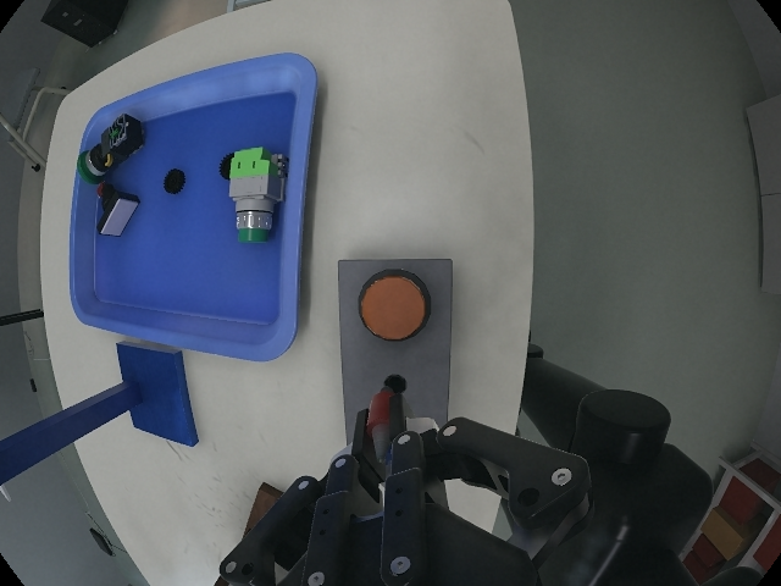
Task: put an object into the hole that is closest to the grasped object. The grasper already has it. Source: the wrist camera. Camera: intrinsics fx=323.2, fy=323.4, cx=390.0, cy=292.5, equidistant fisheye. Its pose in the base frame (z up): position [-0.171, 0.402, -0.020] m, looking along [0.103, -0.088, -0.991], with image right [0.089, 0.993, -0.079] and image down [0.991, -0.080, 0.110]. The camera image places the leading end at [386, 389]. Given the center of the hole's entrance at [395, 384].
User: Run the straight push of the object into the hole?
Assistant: Not yet. Swing the object's back end 3° to the left and 3° toward the viewer, pivoting on its leading end. Shift the object 4.6 mm to the right and 2.3 mm away from the viewer. Then guide it straight in.

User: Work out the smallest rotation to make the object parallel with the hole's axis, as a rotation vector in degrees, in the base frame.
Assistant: [3, -4, 0]

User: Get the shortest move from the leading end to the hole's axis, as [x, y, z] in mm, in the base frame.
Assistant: [3.4, 3.8, 0.0]

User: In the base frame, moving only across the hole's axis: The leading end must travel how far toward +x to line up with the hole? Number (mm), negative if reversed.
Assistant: 3.4

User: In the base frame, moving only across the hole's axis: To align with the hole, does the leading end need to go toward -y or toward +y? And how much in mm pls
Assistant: 3.8 mm +y
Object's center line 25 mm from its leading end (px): [385, 410]
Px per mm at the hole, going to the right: 1.6
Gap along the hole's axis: 14.9 mm
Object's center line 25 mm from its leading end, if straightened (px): [382, 408]
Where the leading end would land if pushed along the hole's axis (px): [388, 380]
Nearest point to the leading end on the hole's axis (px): [393, 394]
